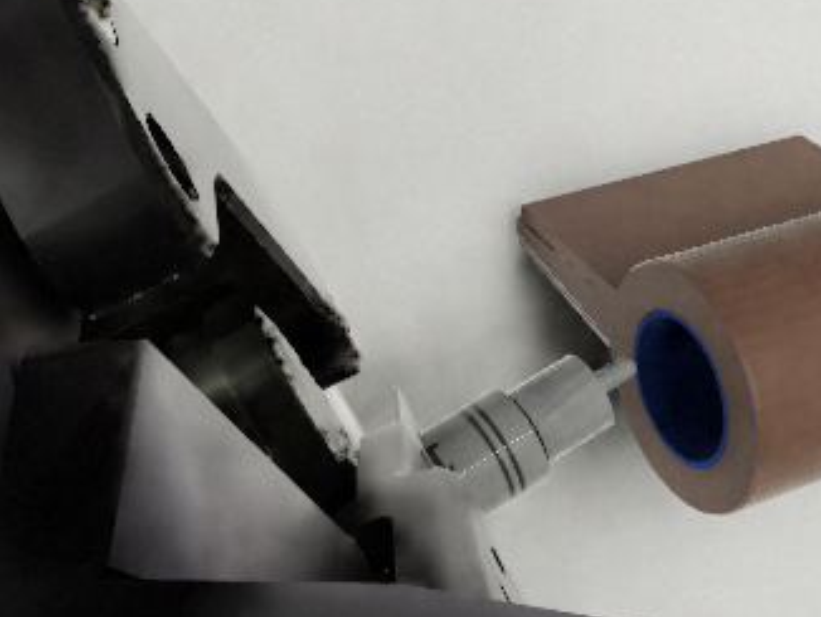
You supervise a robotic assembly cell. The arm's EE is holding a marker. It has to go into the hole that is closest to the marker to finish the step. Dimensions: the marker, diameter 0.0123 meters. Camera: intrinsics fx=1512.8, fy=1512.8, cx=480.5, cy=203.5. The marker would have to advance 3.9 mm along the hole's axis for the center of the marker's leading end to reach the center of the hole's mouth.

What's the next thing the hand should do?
Swing the marker's rear end 13 degrees up in the image and 8 degrees toward the camera, pivoting on its leading end. Shift the marker 5 mm down in the image. Then push it straight in.
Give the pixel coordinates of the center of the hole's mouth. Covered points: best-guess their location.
[678, 389]
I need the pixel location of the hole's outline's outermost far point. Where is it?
[644, 399]
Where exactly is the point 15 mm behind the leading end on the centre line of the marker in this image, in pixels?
[532, 425]
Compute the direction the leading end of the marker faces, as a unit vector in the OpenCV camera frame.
[0.83, -0.47, 0.30]
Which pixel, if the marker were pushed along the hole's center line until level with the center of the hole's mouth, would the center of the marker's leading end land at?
[662, 353]
